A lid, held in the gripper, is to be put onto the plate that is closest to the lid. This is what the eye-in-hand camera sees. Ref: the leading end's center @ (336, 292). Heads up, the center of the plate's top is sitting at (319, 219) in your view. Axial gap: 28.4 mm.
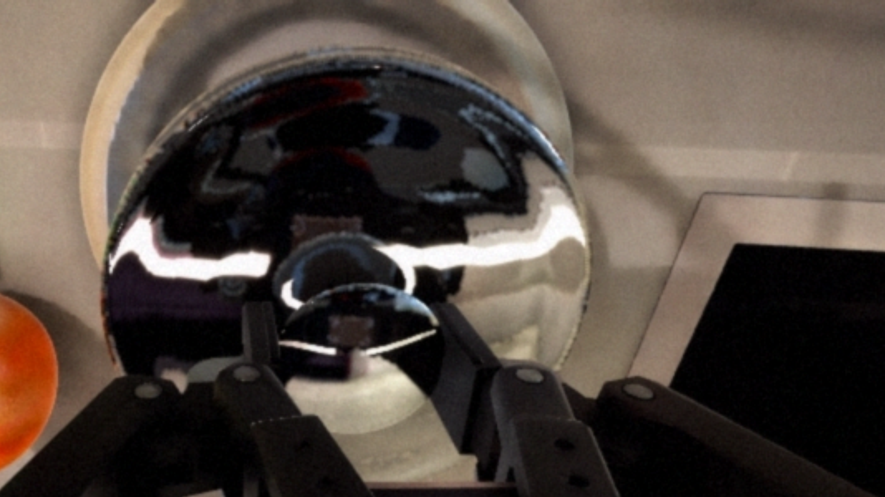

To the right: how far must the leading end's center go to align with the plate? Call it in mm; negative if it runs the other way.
-4.8

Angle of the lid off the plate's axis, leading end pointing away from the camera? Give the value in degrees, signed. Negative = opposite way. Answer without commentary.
+2

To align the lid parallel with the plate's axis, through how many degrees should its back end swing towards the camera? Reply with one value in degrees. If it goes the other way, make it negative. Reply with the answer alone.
-2

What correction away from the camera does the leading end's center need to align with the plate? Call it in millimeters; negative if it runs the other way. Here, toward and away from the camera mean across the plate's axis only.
-10.8

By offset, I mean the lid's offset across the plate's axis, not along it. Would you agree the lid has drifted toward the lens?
No

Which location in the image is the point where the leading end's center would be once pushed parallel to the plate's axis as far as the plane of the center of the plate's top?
(335, 251)

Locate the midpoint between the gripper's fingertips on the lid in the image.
(346, 335)

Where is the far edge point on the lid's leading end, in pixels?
(338, 466)

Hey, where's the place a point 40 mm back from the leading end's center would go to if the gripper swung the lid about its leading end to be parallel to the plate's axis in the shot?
(339, 371)

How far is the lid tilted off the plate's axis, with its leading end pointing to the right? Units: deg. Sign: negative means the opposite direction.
-6
